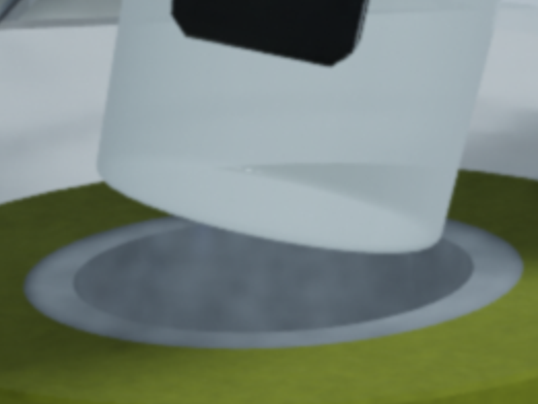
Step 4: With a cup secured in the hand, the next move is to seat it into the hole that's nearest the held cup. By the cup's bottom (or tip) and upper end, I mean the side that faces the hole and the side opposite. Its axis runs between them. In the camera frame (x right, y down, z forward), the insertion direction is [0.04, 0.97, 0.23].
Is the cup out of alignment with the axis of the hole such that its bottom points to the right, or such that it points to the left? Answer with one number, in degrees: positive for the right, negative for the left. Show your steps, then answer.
Bottom at [267, 207]
10 mm back along its center line: [283, 128]
If it were straight, that would be at [263, 128]
The difference has a component of 19.9 px to the right
At about 8.22 px/mm, that's 19.9 / 8.22 = 2.4 mm
Its upper end leans asin(2.4 / 10) = 14° that way, so its bottom points to the left
Answer: -14

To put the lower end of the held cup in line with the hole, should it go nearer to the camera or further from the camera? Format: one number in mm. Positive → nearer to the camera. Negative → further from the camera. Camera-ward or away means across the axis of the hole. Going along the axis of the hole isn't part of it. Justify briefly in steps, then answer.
Bottom at [267, 207], hole at [273, 272]
Gap along the axis ≈ 7.9 mm
Pushed straight in, it lands at [269, 269]
Its miss has a component of 2.5 px further from the camera
Scale that way ≈ 2.32 px/mm
Offset = 2.5 / 2.32 = 1.1 mm
Answer: 1.1

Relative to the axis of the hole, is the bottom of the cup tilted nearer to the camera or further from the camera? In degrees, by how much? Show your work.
If it were straight, the cup would be seen about 74° from end-on
It's seen about 80° from end-on
Its upper end leans 80 - 74 = 6° further from the camera, so its bottom points nearer to the camera
Answer: Nearer, 6°
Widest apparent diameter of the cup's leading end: 352 px
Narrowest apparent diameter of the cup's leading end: 62 px
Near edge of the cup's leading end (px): [272, 241]
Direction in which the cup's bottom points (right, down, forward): [-0.20, 0.97, 0.13]
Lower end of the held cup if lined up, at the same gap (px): [270, 209]
